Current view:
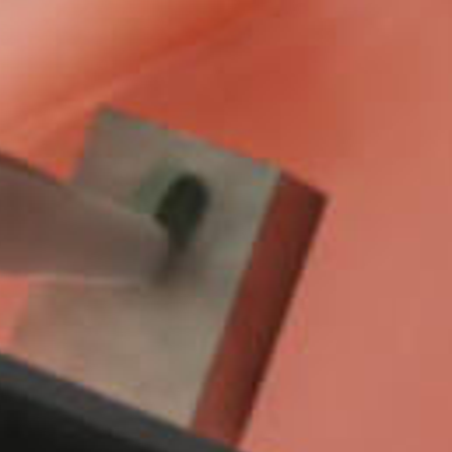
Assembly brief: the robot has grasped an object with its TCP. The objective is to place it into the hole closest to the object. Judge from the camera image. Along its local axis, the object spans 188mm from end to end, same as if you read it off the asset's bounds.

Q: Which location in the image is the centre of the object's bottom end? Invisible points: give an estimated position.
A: (139, 248)
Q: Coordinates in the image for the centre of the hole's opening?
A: (167, 205)
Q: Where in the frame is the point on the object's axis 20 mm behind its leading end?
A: (91, 245)
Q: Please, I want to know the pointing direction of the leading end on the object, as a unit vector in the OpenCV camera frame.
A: [0.39, 0.17, 0.91]
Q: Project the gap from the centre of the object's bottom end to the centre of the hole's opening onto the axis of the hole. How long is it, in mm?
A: 1.2 mm
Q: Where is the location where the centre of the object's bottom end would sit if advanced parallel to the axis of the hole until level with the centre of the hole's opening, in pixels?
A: (142, 249)
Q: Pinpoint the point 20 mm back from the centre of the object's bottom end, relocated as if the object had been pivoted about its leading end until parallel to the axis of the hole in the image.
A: (86, 231)
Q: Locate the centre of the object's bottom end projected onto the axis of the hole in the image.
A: (164, 204)
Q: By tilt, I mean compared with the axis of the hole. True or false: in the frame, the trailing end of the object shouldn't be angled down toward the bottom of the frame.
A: True
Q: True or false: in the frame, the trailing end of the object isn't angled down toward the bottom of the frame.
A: False
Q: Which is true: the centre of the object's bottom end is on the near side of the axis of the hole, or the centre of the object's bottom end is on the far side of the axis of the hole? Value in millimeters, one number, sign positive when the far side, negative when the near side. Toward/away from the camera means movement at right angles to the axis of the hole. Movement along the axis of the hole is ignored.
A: 1.1
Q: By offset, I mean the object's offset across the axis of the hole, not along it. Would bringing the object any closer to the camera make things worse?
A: No
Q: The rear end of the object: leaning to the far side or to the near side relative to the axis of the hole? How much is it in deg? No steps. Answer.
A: 3° to the near side
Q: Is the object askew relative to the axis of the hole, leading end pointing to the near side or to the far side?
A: Far side
